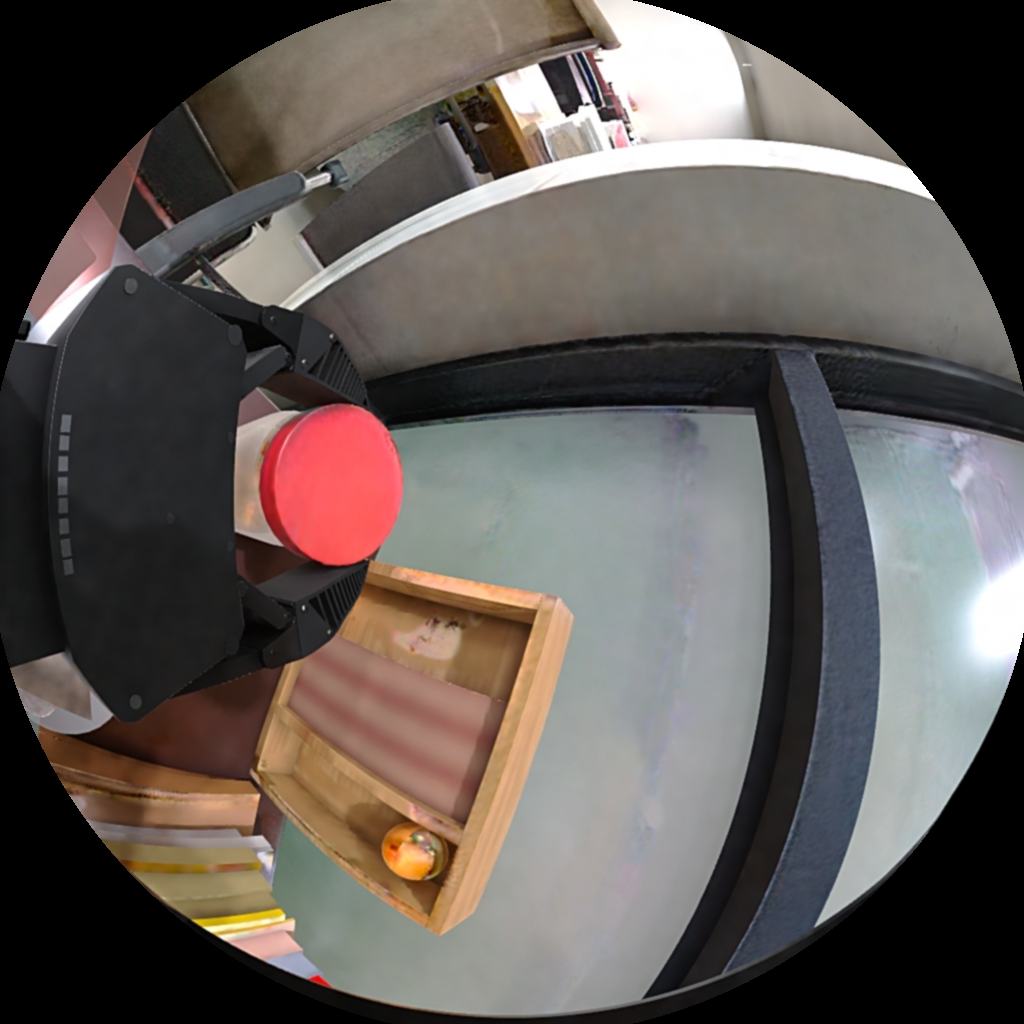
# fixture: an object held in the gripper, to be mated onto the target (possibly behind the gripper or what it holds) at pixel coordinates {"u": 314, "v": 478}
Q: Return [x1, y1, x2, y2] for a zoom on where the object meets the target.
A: [180, 340, 460, 620]
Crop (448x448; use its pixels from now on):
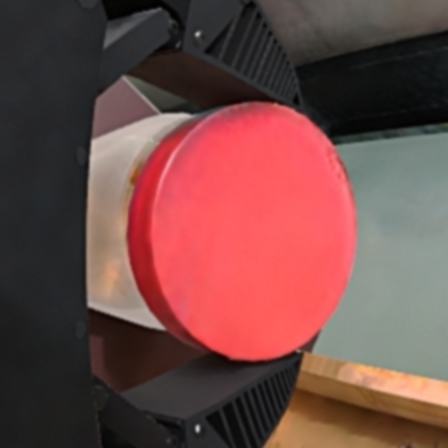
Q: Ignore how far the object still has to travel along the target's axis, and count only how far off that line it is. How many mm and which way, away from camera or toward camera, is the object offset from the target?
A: 4 mm away from the camera.
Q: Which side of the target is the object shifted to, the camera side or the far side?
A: The far side, 4 mm.
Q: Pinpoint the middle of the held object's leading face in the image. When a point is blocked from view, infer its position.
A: (237, 231)
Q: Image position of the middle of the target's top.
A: (214, 220)
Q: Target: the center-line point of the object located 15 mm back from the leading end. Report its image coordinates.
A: (266, 231)
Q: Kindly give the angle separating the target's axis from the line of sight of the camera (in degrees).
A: 31°
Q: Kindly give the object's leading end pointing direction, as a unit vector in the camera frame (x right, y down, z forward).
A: [-0.88, -0.06, 0.47]
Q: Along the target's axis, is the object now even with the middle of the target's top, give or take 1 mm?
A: no
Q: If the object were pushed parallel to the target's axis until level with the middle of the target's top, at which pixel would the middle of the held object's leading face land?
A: (224, 231)
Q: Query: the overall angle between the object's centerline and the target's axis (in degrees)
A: 0°
